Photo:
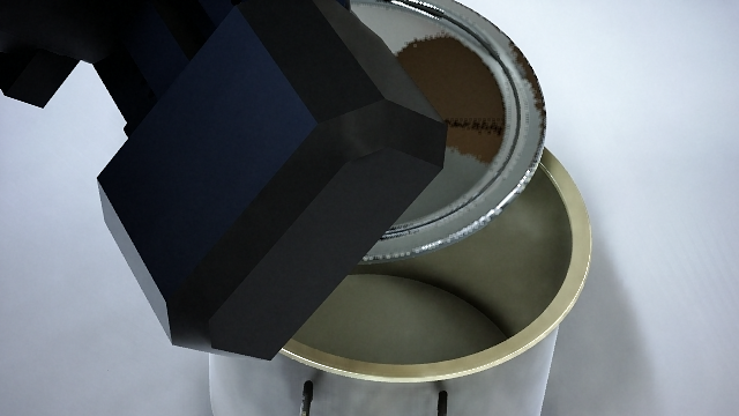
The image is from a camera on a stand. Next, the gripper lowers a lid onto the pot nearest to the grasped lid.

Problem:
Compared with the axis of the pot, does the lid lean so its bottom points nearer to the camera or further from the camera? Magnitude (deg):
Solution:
3 deg further

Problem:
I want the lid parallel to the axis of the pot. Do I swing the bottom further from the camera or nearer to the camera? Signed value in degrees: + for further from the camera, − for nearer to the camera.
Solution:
-3

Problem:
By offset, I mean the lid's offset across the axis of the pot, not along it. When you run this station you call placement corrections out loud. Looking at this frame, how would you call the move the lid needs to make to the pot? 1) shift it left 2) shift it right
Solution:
2

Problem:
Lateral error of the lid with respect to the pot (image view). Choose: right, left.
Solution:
Left

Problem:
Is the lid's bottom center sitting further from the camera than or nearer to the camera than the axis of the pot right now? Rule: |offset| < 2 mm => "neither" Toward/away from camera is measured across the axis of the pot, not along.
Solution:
further

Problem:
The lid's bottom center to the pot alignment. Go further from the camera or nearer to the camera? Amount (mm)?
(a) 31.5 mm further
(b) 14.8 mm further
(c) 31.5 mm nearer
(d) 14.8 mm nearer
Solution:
c

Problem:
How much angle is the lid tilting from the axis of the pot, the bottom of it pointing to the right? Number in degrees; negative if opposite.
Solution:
+2

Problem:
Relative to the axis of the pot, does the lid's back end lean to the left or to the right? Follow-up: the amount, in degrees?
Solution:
2 deg left
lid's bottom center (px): (348, 113)
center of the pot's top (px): (390, 219)
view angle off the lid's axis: 45 deg
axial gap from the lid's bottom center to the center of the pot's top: 4.7 mm
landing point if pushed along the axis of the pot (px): (347, 127)
